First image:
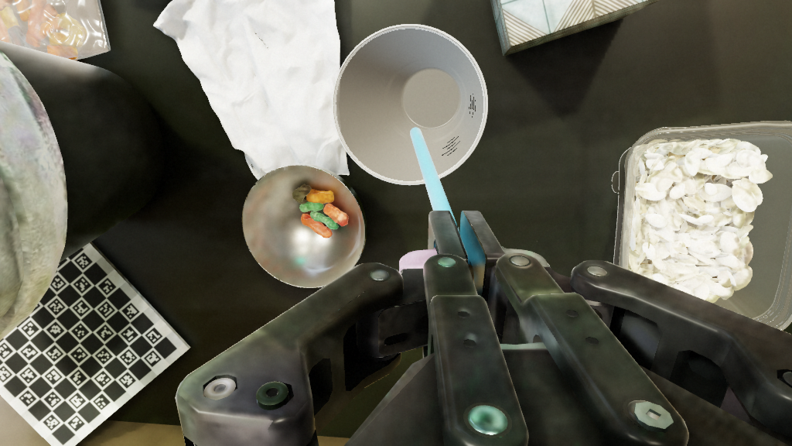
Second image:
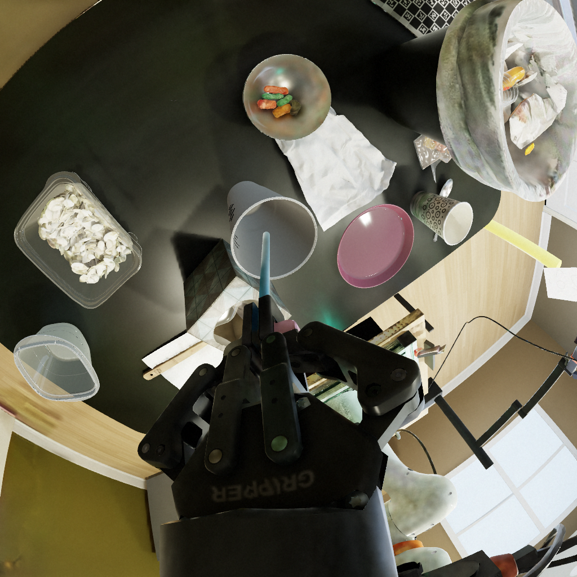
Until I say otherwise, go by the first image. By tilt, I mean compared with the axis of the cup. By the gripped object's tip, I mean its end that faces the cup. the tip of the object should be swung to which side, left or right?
right
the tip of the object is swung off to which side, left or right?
left
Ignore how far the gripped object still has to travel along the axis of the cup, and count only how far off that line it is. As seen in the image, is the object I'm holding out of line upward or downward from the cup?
downward
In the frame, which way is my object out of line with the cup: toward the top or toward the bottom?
bottom
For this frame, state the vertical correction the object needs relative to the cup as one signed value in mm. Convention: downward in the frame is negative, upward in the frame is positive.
+14 mm
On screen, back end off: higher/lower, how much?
Lower, 10.5°
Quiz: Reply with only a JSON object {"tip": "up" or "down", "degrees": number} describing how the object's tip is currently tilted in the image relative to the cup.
{"tip": "up", "degrees": 10.5}
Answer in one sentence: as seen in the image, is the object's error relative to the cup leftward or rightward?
Its error is rightward.
